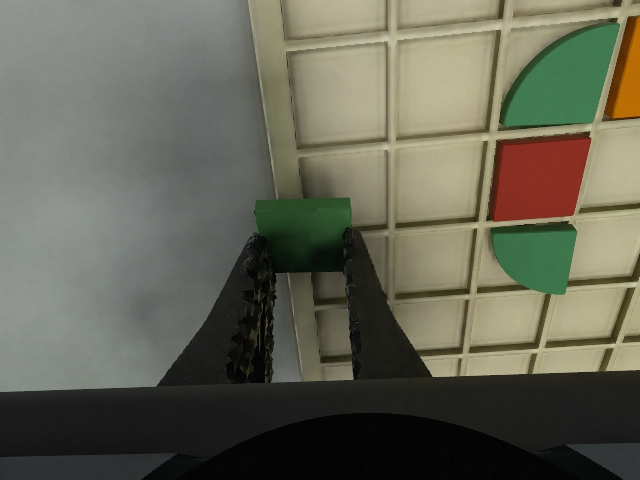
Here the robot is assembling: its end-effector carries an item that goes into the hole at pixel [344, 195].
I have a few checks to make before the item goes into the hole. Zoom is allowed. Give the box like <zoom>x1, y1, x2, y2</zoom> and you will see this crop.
<zoom>170, 60, 450, 340</zoom>
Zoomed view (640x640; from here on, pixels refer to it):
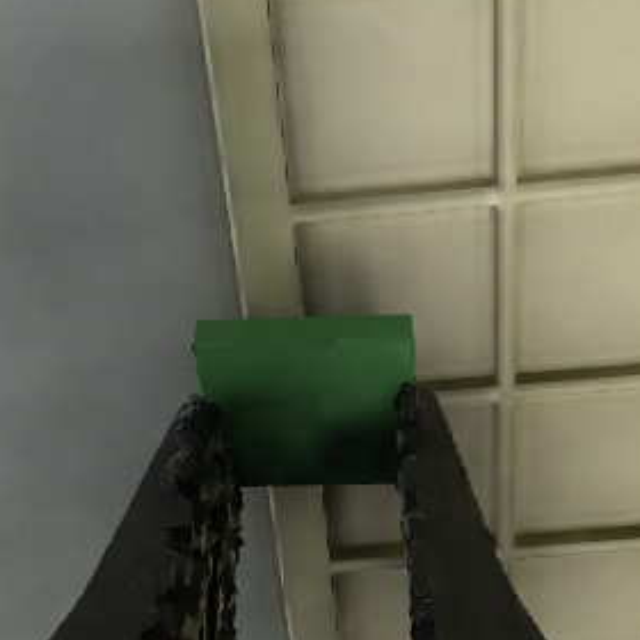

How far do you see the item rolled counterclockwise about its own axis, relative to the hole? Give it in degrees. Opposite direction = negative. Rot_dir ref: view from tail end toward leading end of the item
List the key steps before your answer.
Across its leading end, its midline runs from (210,395) to (413,390)
Matched to the hole, that would run from (211,398) to (413,387)
So it's rolled about 2° clockwise
So: -2

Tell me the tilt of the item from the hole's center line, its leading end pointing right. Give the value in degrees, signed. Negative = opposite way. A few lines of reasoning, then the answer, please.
Leading end at (311,392)
10 mm back along its center line: (308,451)
If it were straight, that would be at (309,433)
The difference has a component of 1.9 px left
At about 8.35 px/mm, that's 1.9 / 8.35 = 0.2 mm
Its tail end leans asin(0.2 / 10) = 1° that way, so its leading end points right
So: 1

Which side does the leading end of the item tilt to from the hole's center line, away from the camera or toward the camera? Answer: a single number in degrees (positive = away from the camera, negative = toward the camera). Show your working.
Leading end at (311,392)
10 mm back along its center line: (308,451)
If it were straight, that would be at (309,433)
The difference has a component of 19.4 px away from the camera
At about 7.11 px/mm, that's 19.4 / 7.11 = 2.7 mm
Its tail end leans asin(2.7 / 10) = 16° that way, so its leading end points toward the camera
So: -16

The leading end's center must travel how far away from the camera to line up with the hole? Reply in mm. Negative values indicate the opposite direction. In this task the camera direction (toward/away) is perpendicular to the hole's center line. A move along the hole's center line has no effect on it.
-4.4

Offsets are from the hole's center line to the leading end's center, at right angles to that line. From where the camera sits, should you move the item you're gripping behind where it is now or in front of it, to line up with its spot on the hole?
In front

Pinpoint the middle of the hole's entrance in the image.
(399,308)

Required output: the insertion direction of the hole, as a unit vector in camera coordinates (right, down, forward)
[0.00, -0.50, 0.87]

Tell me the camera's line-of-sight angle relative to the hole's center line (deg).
24

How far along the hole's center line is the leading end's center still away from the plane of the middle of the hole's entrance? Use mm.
15.5 mm

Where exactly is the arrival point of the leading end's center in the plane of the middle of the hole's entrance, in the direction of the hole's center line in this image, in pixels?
(314,339)
